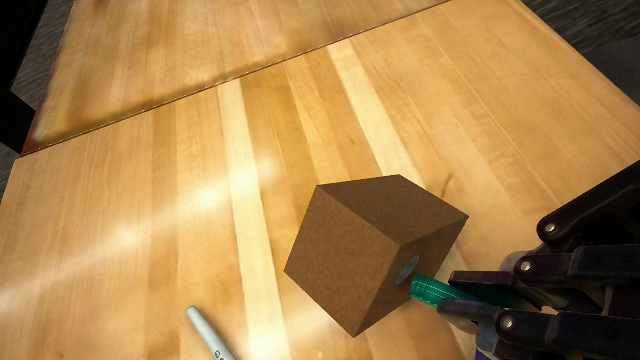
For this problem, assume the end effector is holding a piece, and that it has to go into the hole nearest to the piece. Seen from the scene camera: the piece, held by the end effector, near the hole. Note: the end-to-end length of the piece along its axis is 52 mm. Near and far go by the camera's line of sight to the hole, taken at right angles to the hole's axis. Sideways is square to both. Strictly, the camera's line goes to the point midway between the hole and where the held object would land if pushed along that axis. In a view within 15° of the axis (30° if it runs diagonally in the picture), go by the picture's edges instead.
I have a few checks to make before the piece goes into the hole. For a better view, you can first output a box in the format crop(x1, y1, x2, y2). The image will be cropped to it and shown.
crop(370, 230, 470, 330)
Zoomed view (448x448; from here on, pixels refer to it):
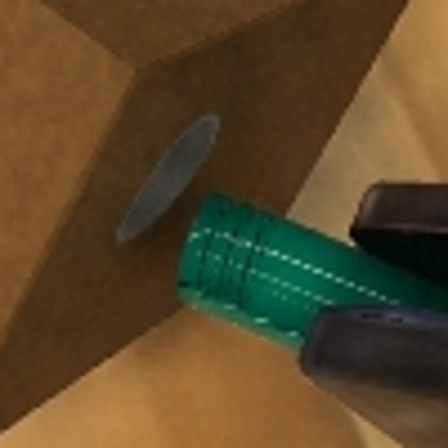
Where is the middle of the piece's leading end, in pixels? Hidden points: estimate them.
(194,243)
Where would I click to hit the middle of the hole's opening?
(168,179)
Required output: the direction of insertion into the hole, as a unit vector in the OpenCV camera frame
[-0.69, -0.49, 0.53]
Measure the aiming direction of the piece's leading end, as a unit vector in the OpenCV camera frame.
[-0.84, -0.26, 0.48]
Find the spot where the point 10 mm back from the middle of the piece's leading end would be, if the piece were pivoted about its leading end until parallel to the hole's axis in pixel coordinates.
(266,299)
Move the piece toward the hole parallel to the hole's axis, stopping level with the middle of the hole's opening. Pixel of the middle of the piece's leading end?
(162,219)
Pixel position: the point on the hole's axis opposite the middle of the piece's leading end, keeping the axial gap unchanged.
(201,205)
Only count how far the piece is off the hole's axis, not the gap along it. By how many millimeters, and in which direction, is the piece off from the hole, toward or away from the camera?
9 mm away from the camera
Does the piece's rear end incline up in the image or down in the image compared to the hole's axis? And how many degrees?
16° up
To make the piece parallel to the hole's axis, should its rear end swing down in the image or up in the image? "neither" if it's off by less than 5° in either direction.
Down
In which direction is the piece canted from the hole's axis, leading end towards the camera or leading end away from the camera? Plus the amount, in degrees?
1° towards
